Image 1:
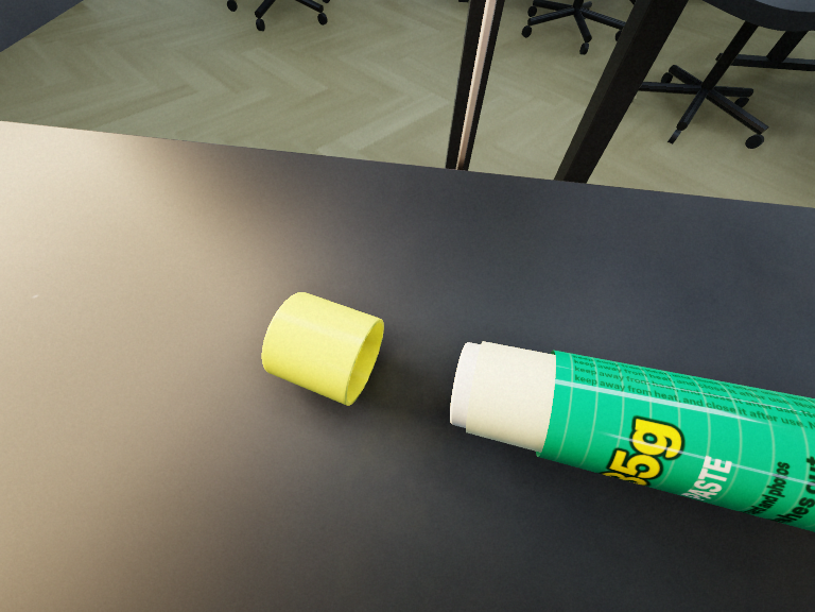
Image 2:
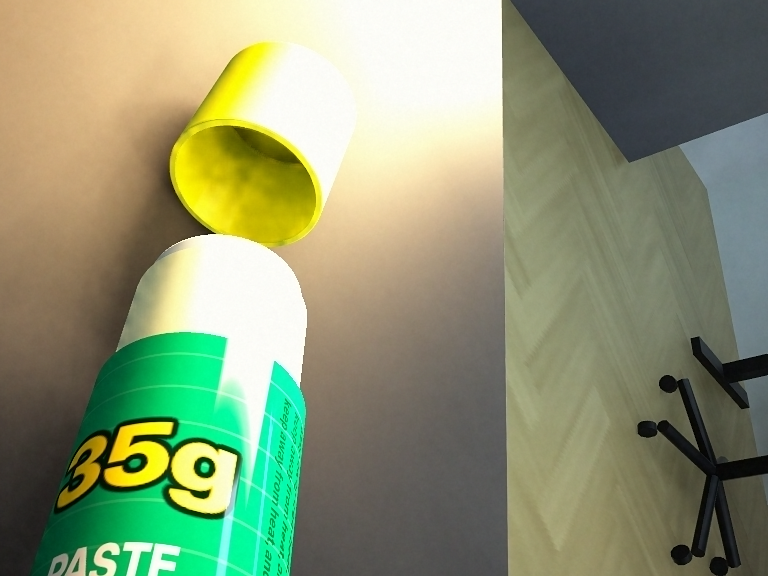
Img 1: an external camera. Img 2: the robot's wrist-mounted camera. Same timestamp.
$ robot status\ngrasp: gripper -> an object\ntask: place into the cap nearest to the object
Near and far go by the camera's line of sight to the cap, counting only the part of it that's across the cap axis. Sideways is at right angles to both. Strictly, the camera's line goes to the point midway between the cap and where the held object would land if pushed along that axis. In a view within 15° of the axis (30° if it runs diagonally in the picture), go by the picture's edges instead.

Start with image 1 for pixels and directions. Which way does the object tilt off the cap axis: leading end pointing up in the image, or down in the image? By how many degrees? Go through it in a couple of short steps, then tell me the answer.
Leading end at [458, 382]
50 mm back along its center line: [647, 425]
If it were straight, that would be at [629, 446]
The difference has a component of 24.3 px up in the image
At about 3.74 px/mm, that's 24.3 / 3.74 = 6.5 mm
Its back end leans asin(6.5 / 50) = 7° that way, so its leading end points down in the image
Answer: Down, 7°

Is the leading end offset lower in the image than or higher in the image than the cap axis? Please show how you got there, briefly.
Leading end at [458, 382], cap at [366, 361]
Gap along the axis ≈ 30.4 mm
Pushed straight in, it lands at [367, 348]
Its miss has a component of 13.2 px up in the image
Scale that way ≈ 3.13 px/mm
Offset = 13.2 / 3.13 = 4.2 mm
Answer: Higher

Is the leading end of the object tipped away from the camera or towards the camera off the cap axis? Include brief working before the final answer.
If it were straight, the object would be seen about 93° from end-on
It's seen about 84° from end-on
Its back end leans 93 - 84 = 9° towards the camera, so its leading end points away from the camera
Answer: Away

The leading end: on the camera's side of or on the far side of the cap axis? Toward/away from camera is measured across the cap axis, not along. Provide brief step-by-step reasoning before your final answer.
Image 1: leading end at [458, 382], cap at [366, 361]
Image 2: leading end at [225, 292], cap at [245, 187]
Let g be the gap along the axis, d the offset away from image 1's camera, and s the offset downward in image 1
s ≈ -4.2 mm
In image 1 it looks 28.3 mm out along the axis: 0.98 g + 0.21 d = 28.3
In image 2 it looks 16.5 mm out along the axis: 0.68 g + 0.73 d - 0.09 s = 16.5
Solving: g = 30.2 mm, d = -6.0 mm
Answer: Camera's side
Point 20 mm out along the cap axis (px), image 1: [422, 383]
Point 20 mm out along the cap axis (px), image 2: [208, 257]
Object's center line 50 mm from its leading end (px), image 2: [166, 566]
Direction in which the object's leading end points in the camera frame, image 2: [0.01, -0.66, 0.75]
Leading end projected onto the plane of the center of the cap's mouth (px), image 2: [279, 180]
